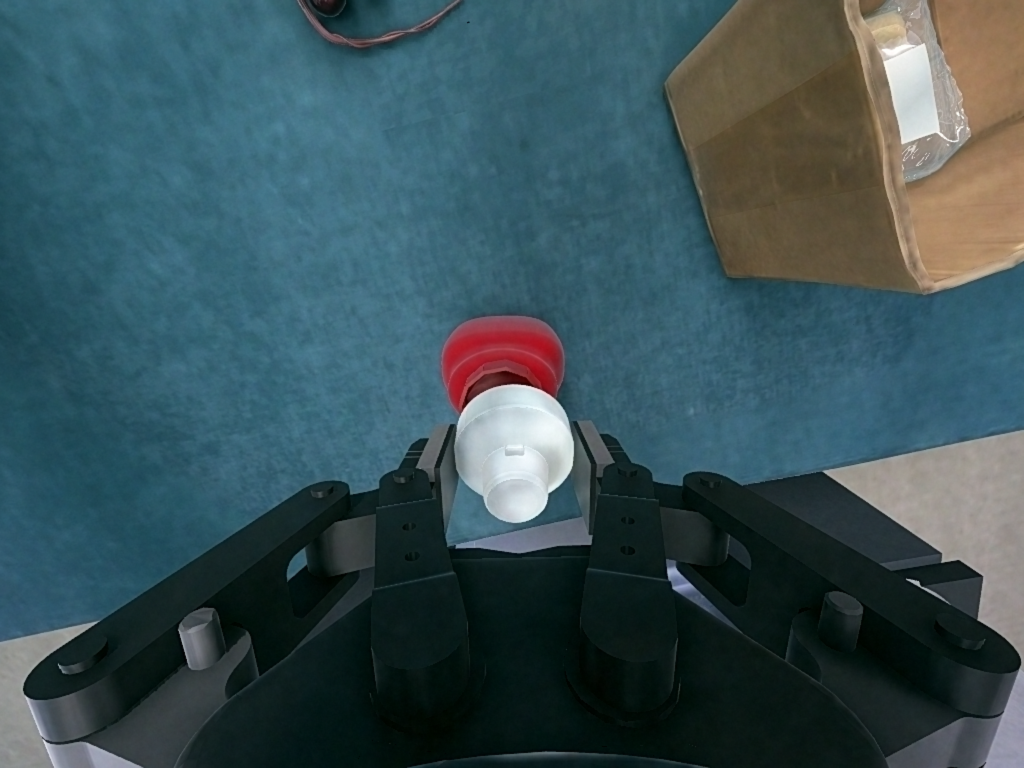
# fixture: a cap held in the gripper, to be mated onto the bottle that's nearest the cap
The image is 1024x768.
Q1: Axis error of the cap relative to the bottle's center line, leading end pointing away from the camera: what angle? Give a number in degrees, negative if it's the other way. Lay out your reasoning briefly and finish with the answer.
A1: If it were straight, the cap would be seen about 23° from end-on
It's seen about 35° from end-on
Its back end leans 35 - 23 = 12° away from the camera, so its leading end points towards the camera
Final answer: -12
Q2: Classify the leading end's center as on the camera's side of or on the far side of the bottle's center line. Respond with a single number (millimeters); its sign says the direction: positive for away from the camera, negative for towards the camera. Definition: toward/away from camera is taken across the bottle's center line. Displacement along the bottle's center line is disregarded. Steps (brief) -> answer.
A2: Leading end at [513, 432], bottle at [502, 409]
Gap along the axis ≈ 17.3 mm
Pushed straight on, it lands at [512, 416]
Its miss has a component of 6.8 px away from the camera
Scale that way ≈ 2.32 px/mm
Offset = 6.8 / 2.32 = 2.9 mm
Final answer: 2.9
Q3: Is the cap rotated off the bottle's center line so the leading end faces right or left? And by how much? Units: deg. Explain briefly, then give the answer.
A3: Leading end at [513, 432]
30 mm back along its center line: [515, 488]
If it were straight, that would be at [515, 471]
The difference has a component of 0.1 px right
At about 3.26 px/mm, that's 0.1 / 3.26 = 0.0 mm
Its back end leans asin(0.0 / 30) = 0° that way
Final answer: 0 degrees
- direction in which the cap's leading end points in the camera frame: [-0.02, -0.48, 0.88]
